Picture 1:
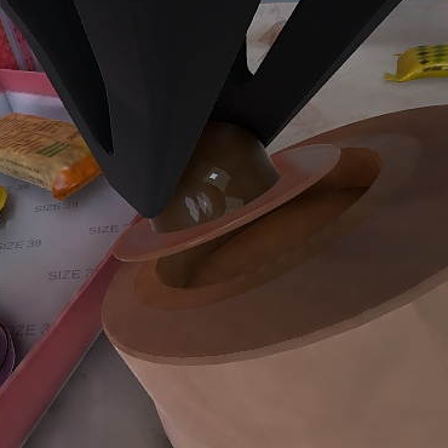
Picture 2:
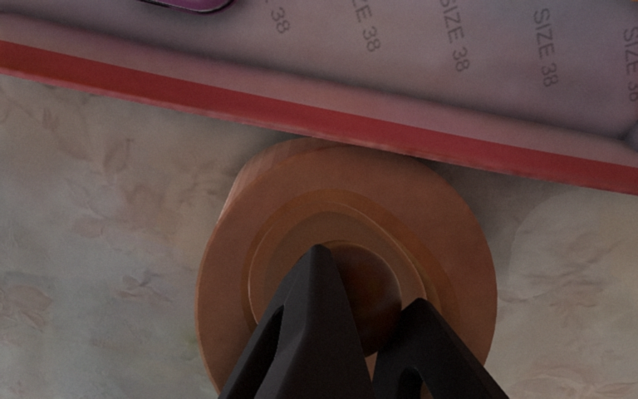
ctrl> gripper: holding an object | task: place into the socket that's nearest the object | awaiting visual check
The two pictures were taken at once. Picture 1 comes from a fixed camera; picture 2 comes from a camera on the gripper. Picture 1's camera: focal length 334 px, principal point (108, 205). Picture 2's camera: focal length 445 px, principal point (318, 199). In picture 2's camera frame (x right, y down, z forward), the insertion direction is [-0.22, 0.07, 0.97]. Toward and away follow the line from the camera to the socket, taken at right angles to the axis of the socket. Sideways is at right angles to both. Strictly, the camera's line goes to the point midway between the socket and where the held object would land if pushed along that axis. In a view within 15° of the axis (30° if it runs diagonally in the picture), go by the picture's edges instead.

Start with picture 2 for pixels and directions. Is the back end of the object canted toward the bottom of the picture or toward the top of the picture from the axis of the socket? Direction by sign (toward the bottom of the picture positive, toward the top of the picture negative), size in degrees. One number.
1

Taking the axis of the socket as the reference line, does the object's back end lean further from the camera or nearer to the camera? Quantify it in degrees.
7 degrees further

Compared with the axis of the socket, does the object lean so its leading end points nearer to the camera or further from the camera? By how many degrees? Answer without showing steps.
7 degrees nearer

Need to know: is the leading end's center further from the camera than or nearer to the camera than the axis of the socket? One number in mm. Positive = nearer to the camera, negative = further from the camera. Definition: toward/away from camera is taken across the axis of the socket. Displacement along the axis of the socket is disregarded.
6.5

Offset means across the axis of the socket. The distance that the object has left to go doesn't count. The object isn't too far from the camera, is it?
No, it isn't.
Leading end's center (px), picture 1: (216, 202)
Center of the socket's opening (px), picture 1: (253, 213)
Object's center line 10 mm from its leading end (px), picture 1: (196, 160)
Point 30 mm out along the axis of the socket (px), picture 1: (181, 98)
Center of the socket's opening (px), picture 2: (358, 300)
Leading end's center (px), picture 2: (344, 294)
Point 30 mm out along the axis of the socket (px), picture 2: (404, 323)
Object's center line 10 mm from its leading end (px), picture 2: (361, 303)
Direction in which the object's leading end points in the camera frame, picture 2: [-0.31, -0.01, 0.95]
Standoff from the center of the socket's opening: 7.6 mm
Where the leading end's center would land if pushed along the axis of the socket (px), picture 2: (336, 290)
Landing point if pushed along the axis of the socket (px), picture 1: (234, 230)
